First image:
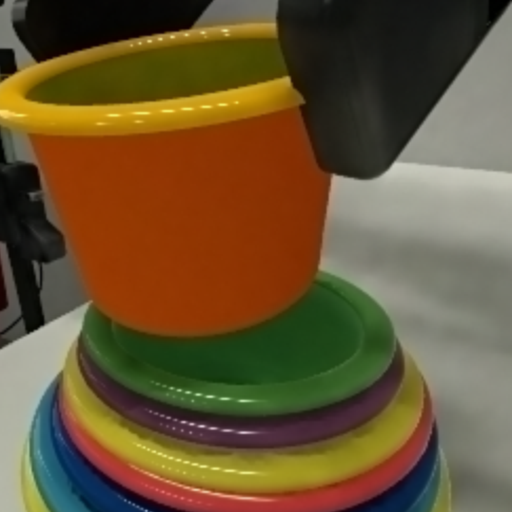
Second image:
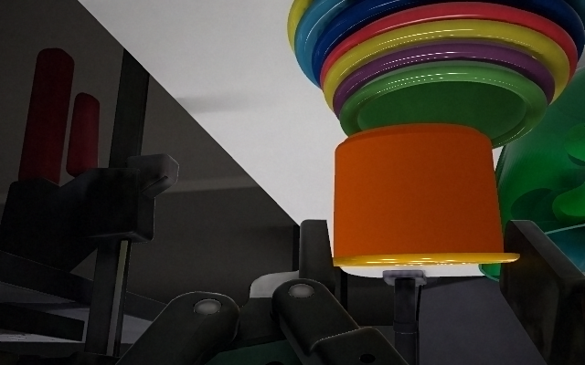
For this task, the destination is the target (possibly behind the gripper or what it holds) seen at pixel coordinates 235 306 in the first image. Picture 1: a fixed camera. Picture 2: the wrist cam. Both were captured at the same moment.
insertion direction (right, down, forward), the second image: [0.03, -0.94, 0.34]
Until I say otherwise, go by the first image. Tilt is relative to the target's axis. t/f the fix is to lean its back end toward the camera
false
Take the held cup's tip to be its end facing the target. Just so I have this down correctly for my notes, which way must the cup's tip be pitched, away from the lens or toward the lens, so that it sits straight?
Toward
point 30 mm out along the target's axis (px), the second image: [445, 228]
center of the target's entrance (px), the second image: [439, 123]
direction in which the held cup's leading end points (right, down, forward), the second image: [-0.02, -0.99, 0.15]
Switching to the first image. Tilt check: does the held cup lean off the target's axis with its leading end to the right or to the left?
right
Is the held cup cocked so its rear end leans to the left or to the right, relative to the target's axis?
left
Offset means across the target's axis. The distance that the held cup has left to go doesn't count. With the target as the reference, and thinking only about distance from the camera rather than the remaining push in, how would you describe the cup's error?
Further from the camera than the target
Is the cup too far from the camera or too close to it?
Too far from the camera, by 4.7 mm.
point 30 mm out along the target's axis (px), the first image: [246, 121]
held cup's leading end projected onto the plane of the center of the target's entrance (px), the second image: [410, 124]
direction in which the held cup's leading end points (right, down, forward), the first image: [0.11, 0.74, 0.67]
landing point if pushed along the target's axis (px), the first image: [201, 294]
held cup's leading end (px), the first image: [201, 272]
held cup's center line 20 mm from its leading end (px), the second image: [414, 212]
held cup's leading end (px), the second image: [410, 139]
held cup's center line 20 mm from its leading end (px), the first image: [189, 162]
